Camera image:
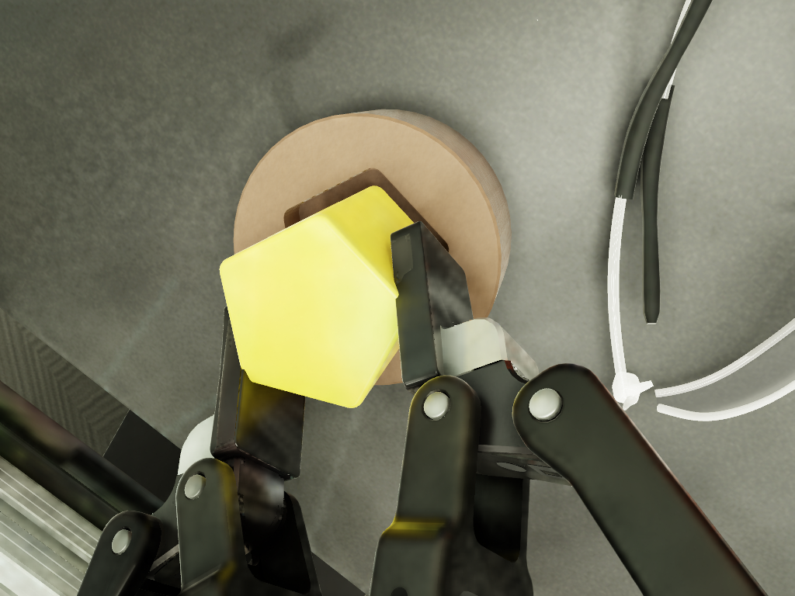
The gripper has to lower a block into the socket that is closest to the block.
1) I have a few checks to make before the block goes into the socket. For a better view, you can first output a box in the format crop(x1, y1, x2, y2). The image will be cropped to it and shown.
crop(220, 80, 510, 370)
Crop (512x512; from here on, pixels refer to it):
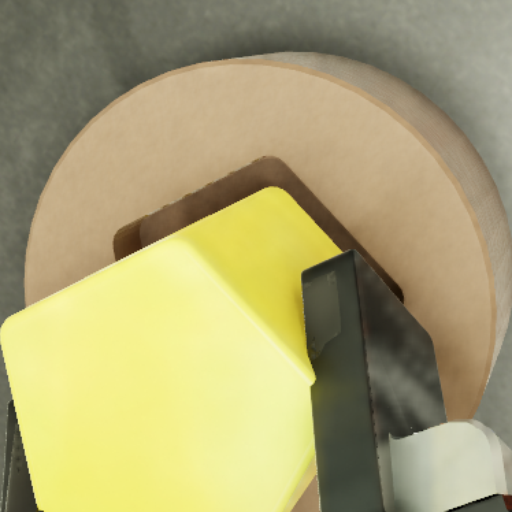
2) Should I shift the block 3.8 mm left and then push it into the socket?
Yes. It's already straight, so go ahead.
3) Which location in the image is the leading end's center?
(256, 331)
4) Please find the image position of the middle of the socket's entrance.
(249, 312)
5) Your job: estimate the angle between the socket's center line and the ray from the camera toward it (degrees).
21.4
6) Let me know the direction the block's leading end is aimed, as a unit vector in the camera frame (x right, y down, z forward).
[0.25, -0.29, 0.92]
